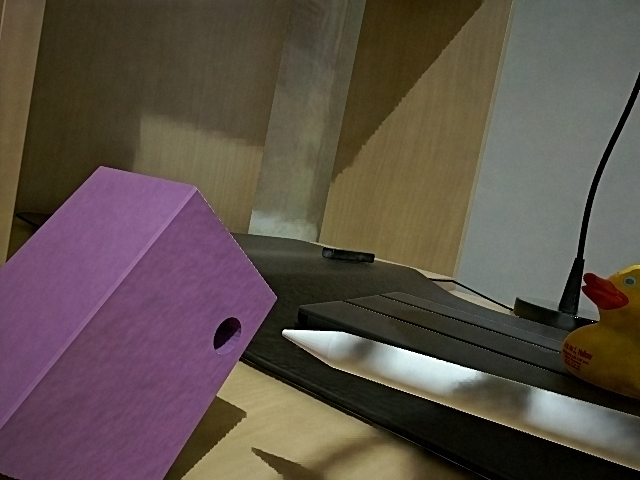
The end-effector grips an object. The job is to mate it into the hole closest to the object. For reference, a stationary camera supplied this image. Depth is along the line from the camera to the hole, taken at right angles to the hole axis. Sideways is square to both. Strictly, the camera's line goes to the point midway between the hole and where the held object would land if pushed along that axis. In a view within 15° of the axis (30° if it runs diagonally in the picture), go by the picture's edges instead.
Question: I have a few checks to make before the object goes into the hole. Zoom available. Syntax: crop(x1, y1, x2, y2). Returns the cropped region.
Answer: crop(170, 190, 420, 440)
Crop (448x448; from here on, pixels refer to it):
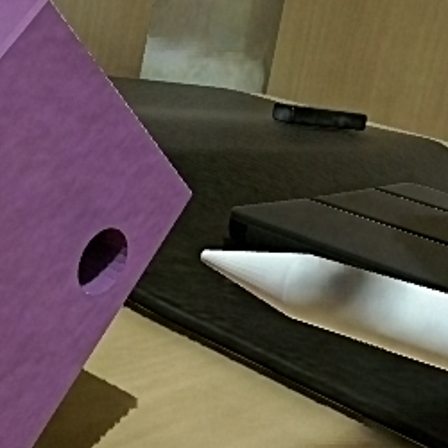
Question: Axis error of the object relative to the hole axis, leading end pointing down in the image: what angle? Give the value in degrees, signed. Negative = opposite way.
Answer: 3
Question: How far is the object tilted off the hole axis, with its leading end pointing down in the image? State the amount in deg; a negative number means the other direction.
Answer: 3
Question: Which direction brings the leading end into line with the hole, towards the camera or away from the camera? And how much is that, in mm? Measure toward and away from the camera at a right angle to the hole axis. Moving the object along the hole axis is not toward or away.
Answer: 1.5 mm towards
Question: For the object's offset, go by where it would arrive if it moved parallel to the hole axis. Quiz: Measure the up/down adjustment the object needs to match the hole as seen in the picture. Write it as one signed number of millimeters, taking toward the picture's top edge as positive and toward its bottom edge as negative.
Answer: -6.5 mm
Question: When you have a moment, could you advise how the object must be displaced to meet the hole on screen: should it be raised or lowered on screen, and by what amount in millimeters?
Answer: Lowered, 6.5 mm
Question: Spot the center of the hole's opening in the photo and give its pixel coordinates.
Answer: (103, 261)
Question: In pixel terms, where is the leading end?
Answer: (202, 255)
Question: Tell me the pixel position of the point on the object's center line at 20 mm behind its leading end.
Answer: (319, 291)
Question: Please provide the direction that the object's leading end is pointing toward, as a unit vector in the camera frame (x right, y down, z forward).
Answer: [-0.83, -0.14, 0.54]
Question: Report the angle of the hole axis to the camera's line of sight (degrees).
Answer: 51
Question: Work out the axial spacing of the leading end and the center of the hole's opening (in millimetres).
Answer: 15.6
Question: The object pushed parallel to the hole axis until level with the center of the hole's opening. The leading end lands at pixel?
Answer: (126, 224)
